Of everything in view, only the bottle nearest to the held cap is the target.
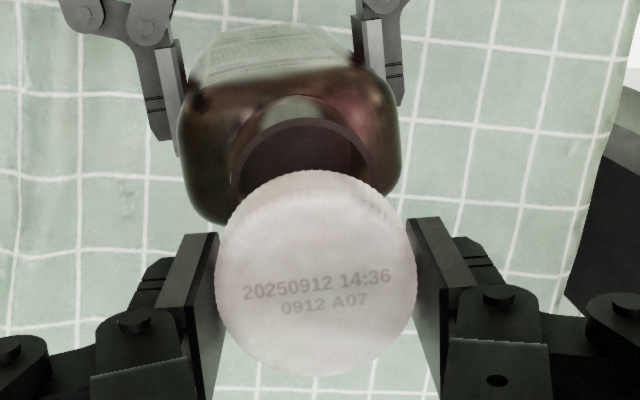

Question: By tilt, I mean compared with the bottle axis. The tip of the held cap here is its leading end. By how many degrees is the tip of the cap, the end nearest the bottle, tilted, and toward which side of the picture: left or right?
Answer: 5° to the right
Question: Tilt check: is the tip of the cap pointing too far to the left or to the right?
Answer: right
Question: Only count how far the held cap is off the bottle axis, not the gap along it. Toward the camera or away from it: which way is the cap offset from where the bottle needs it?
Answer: Away
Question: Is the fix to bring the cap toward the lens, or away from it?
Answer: Toward the lens, 11.1 mm.
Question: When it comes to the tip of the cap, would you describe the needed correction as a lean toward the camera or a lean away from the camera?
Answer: Toward
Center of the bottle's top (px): x=305, y=190
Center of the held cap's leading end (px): x=314, y=260
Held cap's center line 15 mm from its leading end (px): x=316, y=290
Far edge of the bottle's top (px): x=324, y=255
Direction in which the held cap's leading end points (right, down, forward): [-0.03, -0.32, 0.95]
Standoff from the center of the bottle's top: 14.3 mm
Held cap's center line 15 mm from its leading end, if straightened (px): x=323, y=291
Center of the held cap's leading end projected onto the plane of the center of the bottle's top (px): x=307, y=235
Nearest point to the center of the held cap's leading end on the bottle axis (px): x=311, y=211
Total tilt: 5°
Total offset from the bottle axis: 11.4 mm
